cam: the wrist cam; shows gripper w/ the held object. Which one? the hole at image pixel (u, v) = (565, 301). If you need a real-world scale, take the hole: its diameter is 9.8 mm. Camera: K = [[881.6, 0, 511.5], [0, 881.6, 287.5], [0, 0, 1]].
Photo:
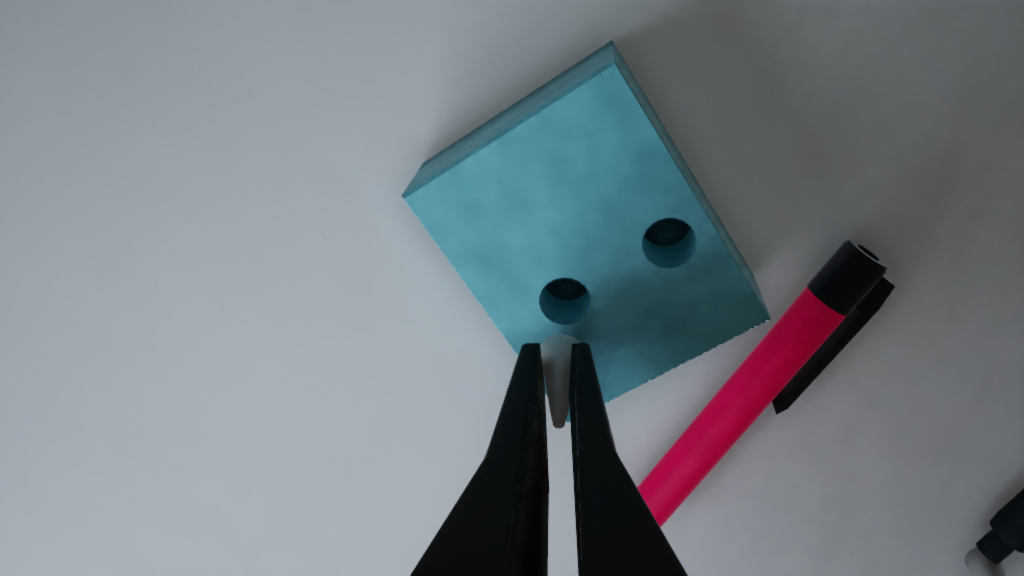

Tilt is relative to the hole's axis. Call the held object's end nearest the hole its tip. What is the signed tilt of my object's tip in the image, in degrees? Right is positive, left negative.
-2°
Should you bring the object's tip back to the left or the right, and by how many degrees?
The right, 2°
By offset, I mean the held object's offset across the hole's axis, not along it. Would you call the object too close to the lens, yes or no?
No
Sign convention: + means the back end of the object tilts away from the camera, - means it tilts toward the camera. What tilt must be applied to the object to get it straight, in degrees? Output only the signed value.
-15
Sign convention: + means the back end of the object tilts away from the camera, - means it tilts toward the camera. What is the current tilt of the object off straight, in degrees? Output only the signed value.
+15
